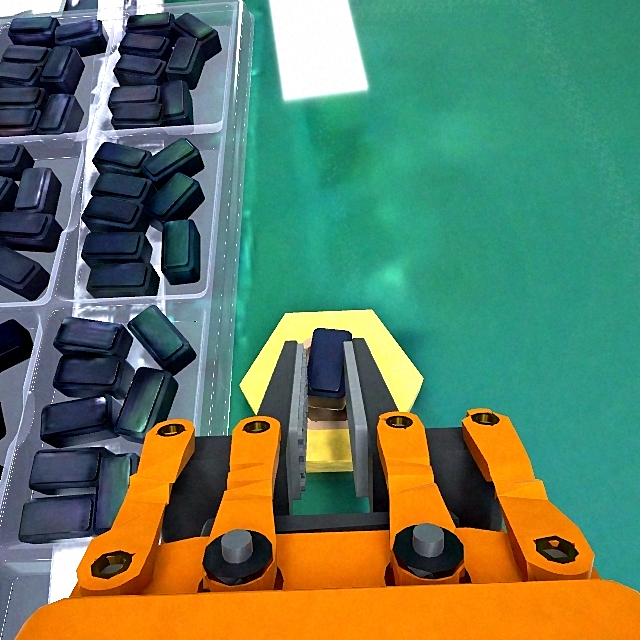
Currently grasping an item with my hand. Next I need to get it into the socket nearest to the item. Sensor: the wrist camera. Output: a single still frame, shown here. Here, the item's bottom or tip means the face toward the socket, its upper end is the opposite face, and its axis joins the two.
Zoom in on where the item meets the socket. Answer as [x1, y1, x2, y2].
[270, 300, 420, 450]
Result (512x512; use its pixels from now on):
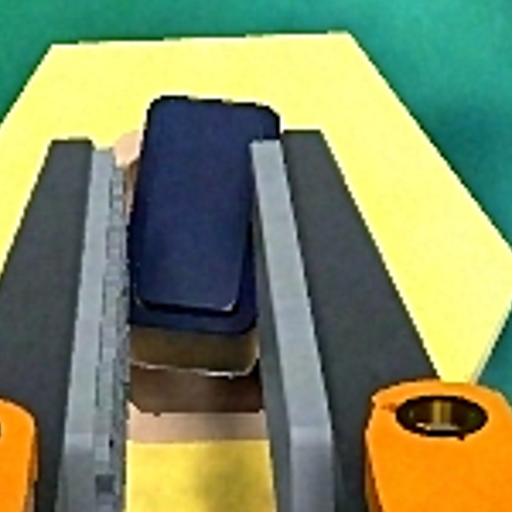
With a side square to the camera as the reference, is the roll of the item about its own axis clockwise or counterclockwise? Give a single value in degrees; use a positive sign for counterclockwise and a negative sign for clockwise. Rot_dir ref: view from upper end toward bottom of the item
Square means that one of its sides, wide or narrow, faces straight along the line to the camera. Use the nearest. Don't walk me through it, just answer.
-10
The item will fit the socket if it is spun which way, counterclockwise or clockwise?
counterclockwise
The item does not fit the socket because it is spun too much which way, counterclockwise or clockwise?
clockwise
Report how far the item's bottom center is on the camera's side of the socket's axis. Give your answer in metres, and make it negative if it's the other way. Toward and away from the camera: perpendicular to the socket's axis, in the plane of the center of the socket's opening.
0.000
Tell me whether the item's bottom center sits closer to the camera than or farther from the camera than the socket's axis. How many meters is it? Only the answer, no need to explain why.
0.000 m
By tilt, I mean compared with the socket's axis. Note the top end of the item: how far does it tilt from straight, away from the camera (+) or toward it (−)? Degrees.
4°
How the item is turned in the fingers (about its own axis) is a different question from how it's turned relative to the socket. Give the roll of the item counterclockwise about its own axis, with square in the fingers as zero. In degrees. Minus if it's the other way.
-9
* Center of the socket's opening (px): [207, 277]
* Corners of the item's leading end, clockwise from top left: [153, 141], [282, 154], [255, 380], [118, 365]
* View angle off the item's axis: 26 degrees
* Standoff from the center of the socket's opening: 0.006 m
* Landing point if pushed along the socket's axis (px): [204, 276]
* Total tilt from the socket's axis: 5 degrees
